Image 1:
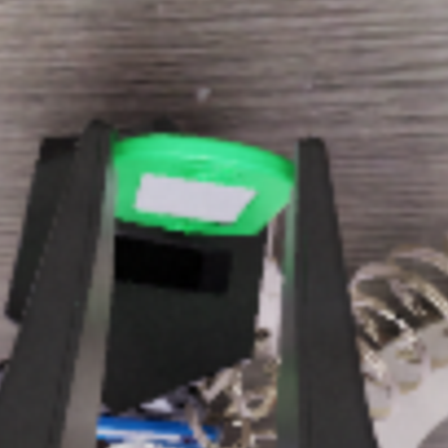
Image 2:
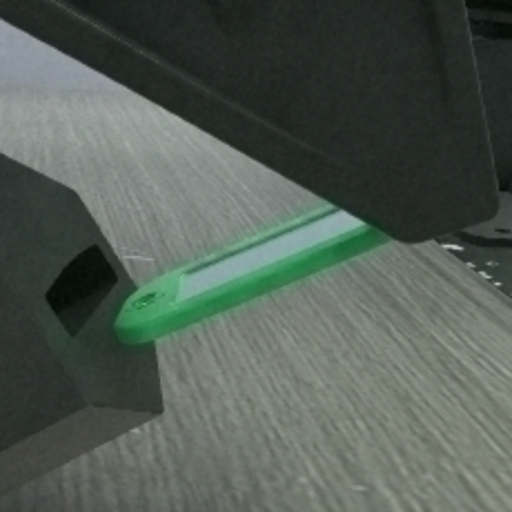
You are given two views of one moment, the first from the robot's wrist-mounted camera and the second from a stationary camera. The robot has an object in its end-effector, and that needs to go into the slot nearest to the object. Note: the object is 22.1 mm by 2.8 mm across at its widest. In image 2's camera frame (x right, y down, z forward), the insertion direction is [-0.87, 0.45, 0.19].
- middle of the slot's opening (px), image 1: (142, 259)
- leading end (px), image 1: (178, 221)
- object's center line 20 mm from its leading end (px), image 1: (190, 198)
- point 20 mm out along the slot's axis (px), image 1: (156, 259)
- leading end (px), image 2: (121, 320)
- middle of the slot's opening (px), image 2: (83, 284)
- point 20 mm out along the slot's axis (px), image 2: (210, 215)
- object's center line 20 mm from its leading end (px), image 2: (260, 261)
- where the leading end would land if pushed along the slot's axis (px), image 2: (100, 331)
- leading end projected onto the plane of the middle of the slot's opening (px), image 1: (175, 222)
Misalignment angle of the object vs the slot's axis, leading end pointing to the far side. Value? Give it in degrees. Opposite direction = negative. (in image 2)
-5
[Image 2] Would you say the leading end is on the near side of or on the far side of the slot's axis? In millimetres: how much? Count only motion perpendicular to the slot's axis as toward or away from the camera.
3.0 mm to the near side
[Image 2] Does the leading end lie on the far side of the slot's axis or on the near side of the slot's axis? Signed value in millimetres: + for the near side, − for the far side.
3.0
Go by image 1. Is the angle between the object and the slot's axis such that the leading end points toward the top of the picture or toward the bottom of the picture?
down
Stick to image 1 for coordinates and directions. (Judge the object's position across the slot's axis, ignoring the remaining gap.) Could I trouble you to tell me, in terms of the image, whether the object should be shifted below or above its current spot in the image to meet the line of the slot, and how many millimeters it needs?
Below, 5.2 mm
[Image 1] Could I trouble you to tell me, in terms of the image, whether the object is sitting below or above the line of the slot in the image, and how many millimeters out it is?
Above, 5.2 mm
